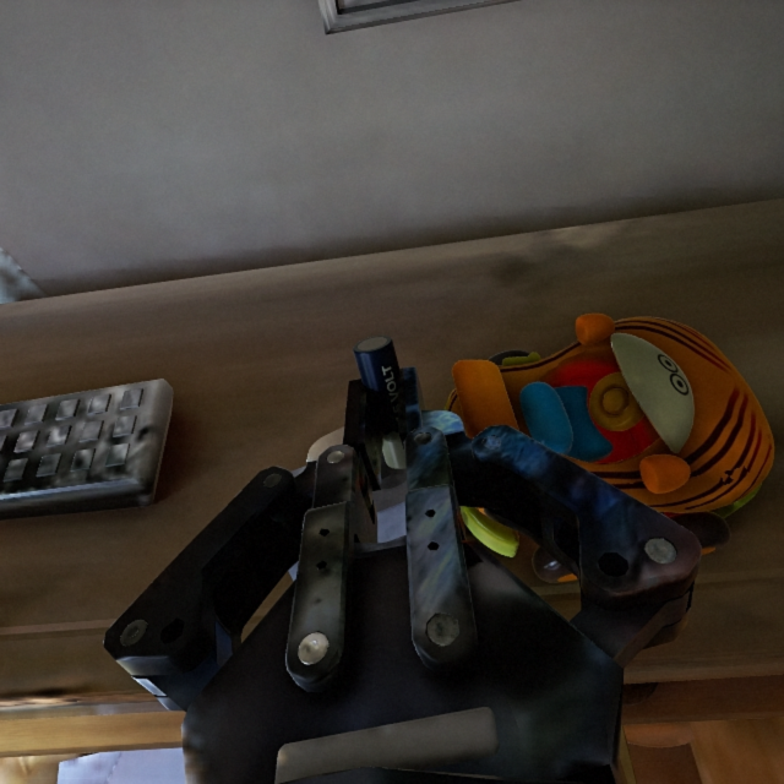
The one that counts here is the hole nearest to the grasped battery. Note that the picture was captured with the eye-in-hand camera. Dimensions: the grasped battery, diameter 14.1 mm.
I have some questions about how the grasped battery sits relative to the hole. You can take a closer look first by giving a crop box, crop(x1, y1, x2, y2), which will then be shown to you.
crop(300, 330, 500, 530)
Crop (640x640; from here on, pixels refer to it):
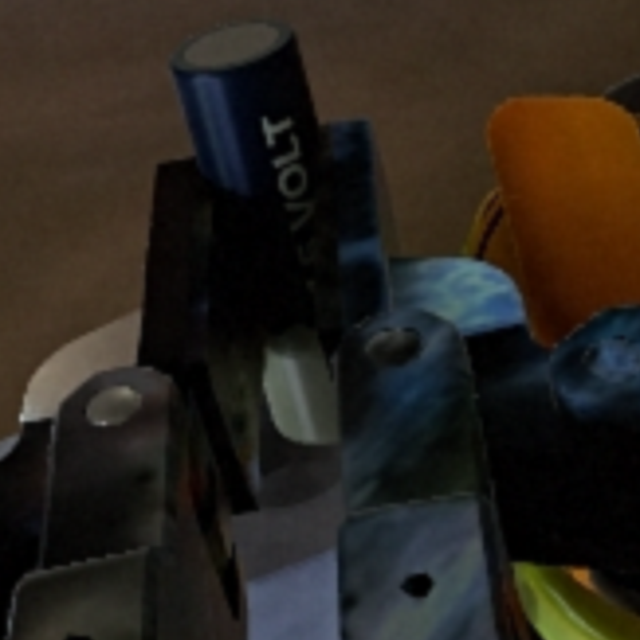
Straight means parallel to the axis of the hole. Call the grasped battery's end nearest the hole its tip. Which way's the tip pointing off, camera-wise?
Toward the camera.
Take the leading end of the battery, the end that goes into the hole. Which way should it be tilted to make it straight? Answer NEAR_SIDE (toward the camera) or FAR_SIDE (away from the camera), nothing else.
FAR_SIDE
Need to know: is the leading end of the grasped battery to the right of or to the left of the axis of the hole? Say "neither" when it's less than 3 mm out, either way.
Right
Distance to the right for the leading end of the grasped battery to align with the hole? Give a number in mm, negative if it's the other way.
-7
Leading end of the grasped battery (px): [333, 417]
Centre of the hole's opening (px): [282, 451]
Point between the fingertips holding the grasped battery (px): [282, 206]
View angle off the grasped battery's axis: 55°
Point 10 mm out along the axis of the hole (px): [264, 389]
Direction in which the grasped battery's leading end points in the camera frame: [0.23, 0.86, 0.45]
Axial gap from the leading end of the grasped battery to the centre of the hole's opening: 3 mm
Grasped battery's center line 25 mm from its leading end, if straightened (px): [289, 253]
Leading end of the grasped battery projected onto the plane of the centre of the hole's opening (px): [338, 433]
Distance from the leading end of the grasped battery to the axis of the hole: 7 mm
